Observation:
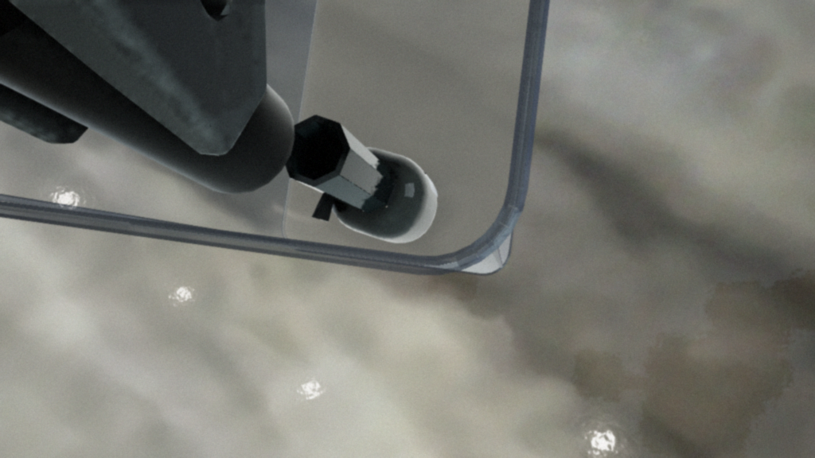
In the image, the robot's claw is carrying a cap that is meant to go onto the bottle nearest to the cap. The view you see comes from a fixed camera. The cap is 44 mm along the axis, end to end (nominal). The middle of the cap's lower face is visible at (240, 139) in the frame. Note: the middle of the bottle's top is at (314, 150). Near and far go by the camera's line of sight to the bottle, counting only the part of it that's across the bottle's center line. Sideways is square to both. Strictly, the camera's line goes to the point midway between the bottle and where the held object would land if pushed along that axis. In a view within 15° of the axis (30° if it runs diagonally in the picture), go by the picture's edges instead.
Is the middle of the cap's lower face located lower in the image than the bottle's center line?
yes
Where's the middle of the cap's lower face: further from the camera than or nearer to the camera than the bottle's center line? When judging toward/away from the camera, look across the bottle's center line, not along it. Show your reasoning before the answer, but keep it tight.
Leading end at (240, 139), bottle at (314, 150)
Gap along the axis ≈ 19.2 mm
Pushed straight on, it lands at (289, 164)
Its miss has a component of 15.3 px further from the camera
Scale that way ≈ 4.2 px/mm
Offset = 15.3 / 4.2 = 3.6 mm
=> further
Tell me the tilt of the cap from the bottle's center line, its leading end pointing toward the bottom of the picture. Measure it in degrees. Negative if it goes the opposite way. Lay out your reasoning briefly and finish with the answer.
Leading end at (240, 139)
10 mm back along its center line: (208, 116)
If it were straight, that would be at (206, 121)
The difference has a component of 5.4 px toward the top of the picture
At about 6.33 px/mm, that's 5.4 / 6.33 = 0.9 mm
Its back end leans asin(0.9 / 10) = 5° that way, so its leading end points toward the bottom of the picture
=> 5
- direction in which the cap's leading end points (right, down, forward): [0.17, 0.18, 0.97]
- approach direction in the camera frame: [0.20, 0.10, 0.97]
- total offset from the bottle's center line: 6.5 mm
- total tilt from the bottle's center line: 5 degrees
